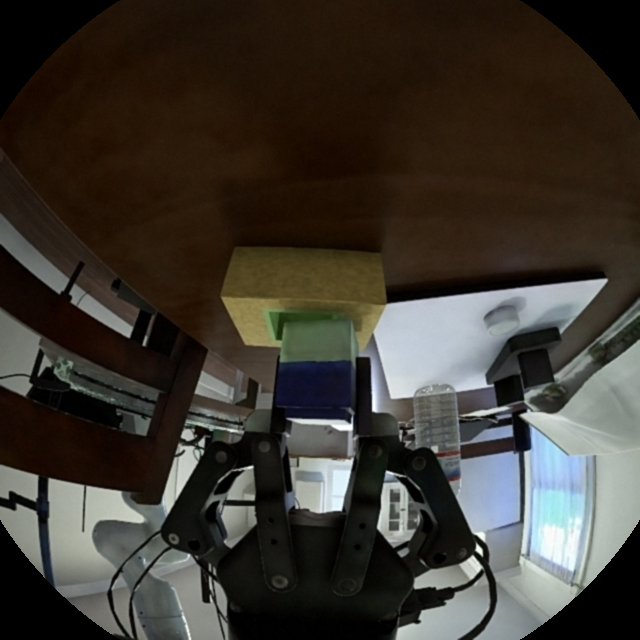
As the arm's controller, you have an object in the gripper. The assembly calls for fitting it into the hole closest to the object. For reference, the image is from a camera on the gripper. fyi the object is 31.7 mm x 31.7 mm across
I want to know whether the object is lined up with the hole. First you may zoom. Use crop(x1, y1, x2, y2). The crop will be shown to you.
crop(200, 240, 420, 460)
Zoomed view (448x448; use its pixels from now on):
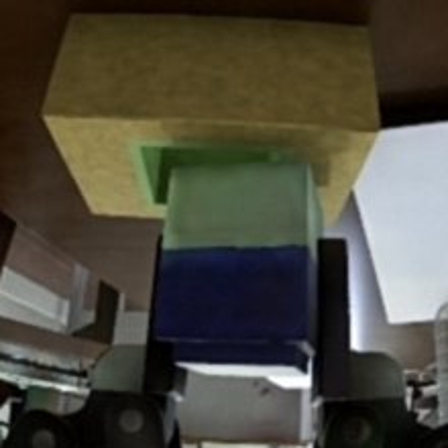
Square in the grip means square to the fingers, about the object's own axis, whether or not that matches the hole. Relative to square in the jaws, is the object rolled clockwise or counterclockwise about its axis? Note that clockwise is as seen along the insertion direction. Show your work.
Across its leading end, its midline runs from (192, 195) to (316, 188)
Square in the fingers, that would run from (189, 190) to (316, 194)
So it's rolled about 12° counterclockwise
Answer: counterclockwise
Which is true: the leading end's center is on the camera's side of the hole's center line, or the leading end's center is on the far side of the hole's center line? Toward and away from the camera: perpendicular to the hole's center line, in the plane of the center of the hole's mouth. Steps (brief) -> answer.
Leading end at (252, 192), hole at (210, 181)
Gap along the axis ≈ 5.0 mm
Pushed straight in, it lands at (253, 174)
Its miss has a component of 9.1 px towards the camera
Scale that way ≈ 1.78 px/mm
Offset = 9.1 / 1.78 = 5.1 mm
Answer: camera's side
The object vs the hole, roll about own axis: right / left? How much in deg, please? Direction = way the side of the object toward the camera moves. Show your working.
Across its leading end, its midline runs from (192, 195) to (316, 188)
Matched to the hole, that would run from (189, 188) to (316, 196)
So it's rolled about 16° left
Answer: left, 16 degrees
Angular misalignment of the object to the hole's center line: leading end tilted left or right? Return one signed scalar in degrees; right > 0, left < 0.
+1
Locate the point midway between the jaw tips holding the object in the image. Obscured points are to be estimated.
(253, 249)
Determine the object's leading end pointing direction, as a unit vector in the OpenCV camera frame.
[0.05, -0.89, 0.46]
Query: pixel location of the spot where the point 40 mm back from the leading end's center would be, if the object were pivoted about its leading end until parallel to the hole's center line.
(247, 354)
